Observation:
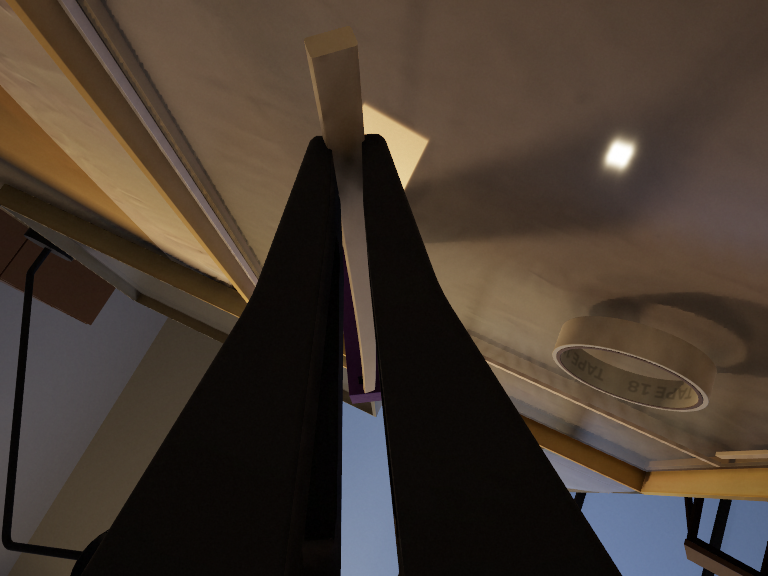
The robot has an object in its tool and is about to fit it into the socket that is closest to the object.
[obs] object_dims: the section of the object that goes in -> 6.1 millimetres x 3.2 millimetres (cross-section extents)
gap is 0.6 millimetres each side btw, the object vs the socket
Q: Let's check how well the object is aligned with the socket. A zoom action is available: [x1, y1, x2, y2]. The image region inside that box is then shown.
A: [320, 340, 420, 440]
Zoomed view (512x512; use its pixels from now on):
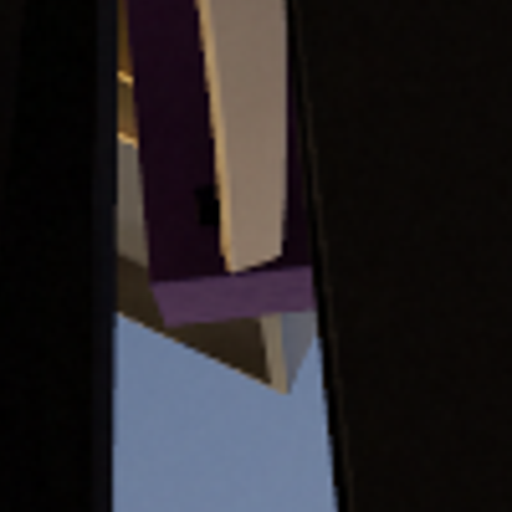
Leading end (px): (251, 250)
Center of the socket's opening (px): (227, 203)
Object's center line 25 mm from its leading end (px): (247, 208)
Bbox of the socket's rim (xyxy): [192, 180, 263, 226]
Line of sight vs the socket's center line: 10 degrees
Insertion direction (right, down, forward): [0.00, 0.33, 0.94]
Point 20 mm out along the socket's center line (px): (221, 170)
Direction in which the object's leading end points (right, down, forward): [-0.01, 0.34, 0.94]
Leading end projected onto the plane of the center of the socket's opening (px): (252, 254)
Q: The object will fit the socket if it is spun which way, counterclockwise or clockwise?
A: clockwise
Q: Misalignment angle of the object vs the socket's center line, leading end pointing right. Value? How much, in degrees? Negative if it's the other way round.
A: 0
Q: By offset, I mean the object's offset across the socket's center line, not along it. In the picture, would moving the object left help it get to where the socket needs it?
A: Yes
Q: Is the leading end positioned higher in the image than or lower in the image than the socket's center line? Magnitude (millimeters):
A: Lower, 5.5 mm
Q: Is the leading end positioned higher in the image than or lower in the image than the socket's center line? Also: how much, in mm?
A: Lower, 5.5 mm
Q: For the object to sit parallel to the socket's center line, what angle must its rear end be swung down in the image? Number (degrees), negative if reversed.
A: 1
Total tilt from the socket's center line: 1 degree
